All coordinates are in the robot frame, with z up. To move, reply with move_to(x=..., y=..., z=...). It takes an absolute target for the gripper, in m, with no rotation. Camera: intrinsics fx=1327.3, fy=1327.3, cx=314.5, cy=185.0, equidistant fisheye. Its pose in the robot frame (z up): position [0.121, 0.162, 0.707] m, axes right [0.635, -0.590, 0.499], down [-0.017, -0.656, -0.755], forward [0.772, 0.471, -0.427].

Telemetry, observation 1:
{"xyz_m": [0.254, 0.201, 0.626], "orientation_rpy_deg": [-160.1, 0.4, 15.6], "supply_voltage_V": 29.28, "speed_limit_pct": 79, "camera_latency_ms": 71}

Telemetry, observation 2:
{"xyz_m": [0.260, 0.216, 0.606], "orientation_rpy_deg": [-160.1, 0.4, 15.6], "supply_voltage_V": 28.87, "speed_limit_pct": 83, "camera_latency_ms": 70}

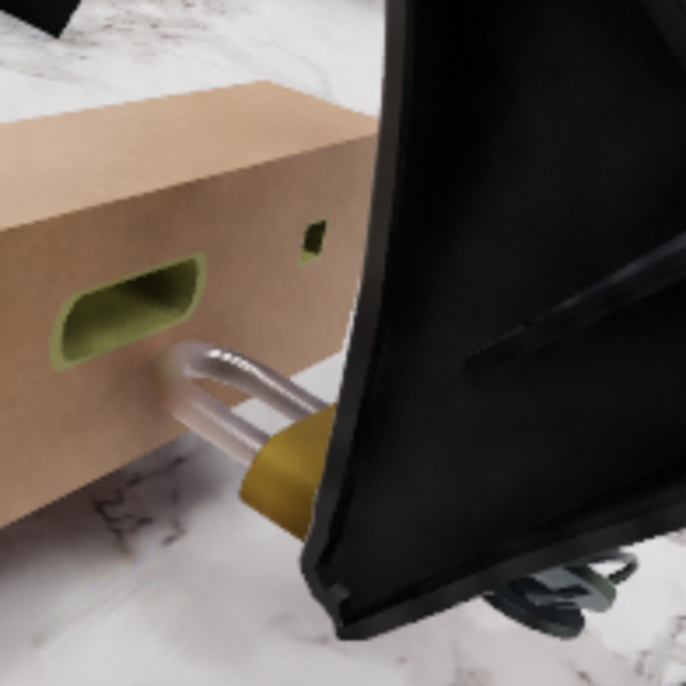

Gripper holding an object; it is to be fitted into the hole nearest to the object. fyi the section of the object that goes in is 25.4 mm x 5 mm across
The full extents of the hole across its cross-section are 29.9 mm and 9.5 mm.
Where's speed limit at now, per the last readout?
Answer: 83%
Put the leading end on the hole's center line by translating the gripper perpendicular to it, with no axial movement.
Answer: move_to(x=0.251, y=0.217, z=0.614)
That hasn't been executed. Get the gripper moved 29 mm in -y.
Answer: move_to(x=0.260, y=0.187, z=0.606)
